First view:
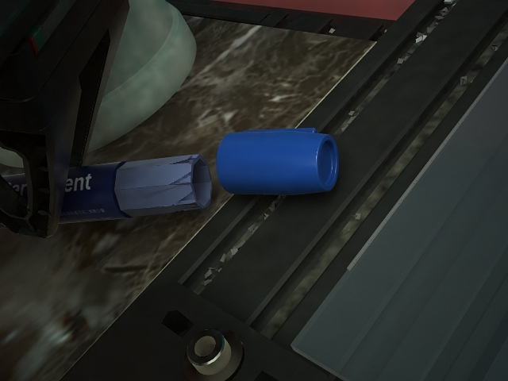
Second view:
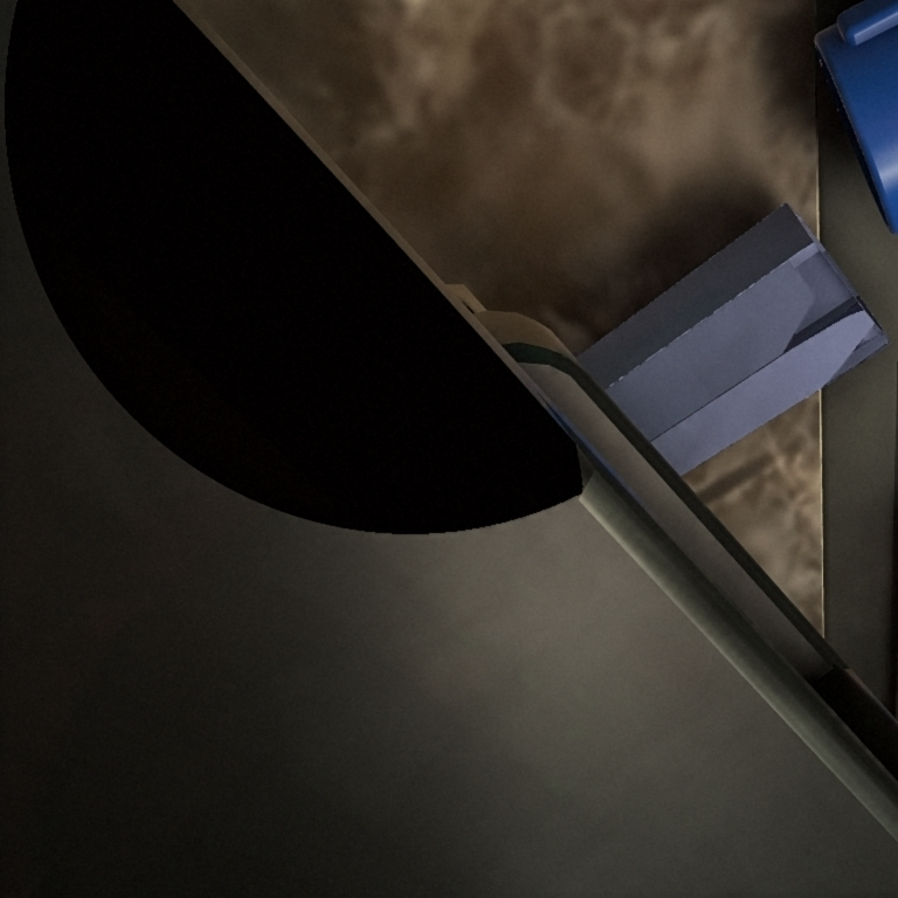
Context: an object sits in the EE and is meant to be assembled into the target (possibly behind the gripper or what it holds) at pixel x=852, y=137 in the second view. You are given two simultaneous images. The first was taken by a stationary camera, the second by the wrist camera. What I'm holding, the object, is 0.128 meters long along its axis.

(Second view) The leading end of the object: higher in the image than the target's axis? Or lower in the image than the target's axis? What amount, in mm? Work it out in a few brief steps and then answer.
Leading end at [839, 271], target at [852, 137]
Gap along the axis ≈ 5.5 mm
Pushed straight in, it lands at [896, 248]
Its miss has a component of 119.0 px down in the image
Scale that way ≈ 10.17 px/mm
Offset = 119.0 / 10.17 = 11.7 mm
Answer: 11.7 mm lower
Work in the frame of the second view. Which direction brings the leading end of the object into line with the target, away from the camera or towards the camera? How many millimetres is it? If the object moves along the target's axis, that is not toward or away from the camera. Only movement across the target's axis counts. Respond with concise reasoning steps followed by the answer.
The second view: leading end at [839, 271], target at [852, 137]
The first view: leading end at [202, 181], target at [232, 163]
Let g be the gap along the axis, d the offset away from the second view's camera, and s the offset downward in the second view
s ≈ 11.7 mm
In the second view it looks 5.5 mm out along the axis: 1.0 g + 0.03 d = 5.5
In the first view it looks 6.1 mm across the axis (down is positive): 0.9 d + 0.44 s = 6.1
Solving: g = 5.5 mm, d = 1.1 mm
Answer: 1.1 mm towards
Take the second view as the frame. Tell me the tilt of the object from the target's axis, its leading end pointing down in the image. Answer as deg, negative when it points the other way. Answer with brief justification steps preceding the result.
Leading end at [839, 271]
20 mm back along its center line: [677, 382]
If it were straight, that would be at [657, 346]
The difference has a component of 40.3 px down in the image
At about 8.91 px/mm, that's 40.3 / 8.91 = 4.5 mm
Its tail end leans asin(4.5 / 20) = 13° that way, so its leading end points up in the image
Answer: -13
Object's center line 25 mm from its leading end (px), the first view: [135, 188]
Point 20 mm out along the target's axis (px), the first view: [184, 163]
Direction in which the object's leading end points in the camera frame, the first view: [0.95, -0.09, -0.31]
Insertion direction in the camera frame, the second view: [0.83, -0.33, -0.44]
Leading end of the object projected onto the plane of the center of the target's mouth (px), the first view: [216, 182]
